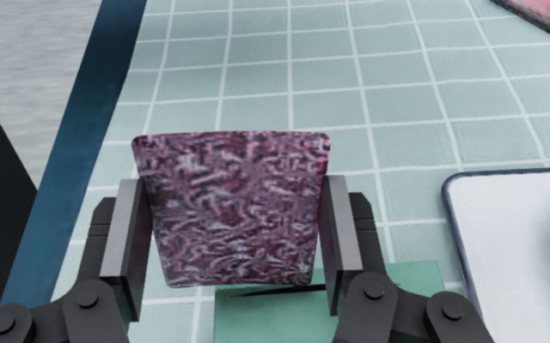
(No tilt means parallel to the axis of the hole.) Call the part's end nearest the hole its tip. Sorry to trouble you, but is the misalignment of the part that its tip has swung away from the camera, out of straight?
Yes

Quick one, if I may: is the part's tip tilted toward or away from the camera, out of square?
Away

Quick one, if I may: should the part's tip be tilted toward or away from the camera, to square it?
Toward

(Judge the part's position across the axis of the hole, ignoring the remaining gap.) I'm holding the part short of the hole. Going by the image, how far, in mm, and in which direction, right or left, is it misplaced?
29.0 mm, left

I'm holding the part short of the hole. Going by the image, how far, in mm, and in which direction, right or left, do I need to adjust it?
29.0 mm, right

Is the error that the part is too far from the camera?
Yes

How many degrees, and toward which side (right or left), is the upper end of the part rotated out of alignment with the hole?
5° to the right

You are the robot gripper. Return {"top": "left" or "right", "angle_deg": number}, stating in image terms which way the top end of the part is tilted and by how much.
{"top": "right", "angle_deg": 5}
